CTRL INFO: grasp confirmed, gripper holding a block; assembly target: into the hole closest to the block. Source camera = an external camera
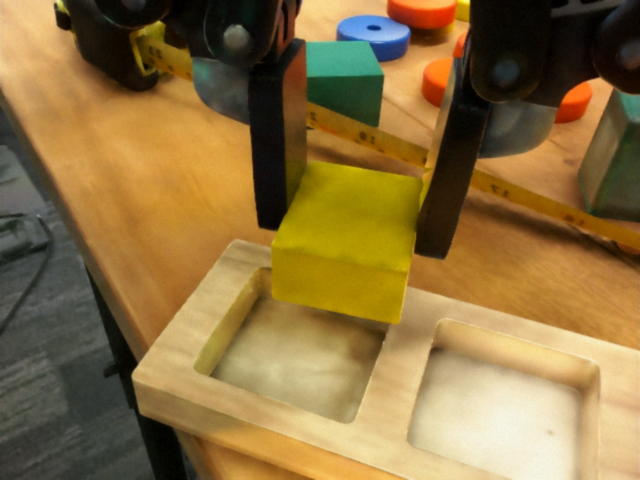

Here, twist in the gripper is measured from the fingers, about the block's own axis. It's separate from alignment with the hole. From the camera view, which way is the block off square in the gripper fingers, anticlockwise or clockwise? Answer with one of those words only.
clockwise
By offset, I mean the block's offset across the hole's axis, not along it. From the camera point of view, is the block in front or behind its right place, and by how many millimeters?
Behind, 8 mm
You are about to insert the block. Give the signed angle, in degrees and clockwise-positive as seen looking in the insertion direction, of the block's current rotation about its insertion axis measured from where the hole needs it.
-7°
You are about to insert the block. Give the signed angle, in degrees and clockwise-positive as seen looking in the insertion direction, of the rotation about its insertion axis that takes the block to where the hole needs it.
+7°
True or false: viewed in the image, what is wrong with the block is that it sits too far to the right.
True
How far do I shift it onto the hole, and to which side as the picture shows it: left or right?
11 mm to the left
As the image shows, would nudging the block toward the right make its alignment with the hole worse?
Yes
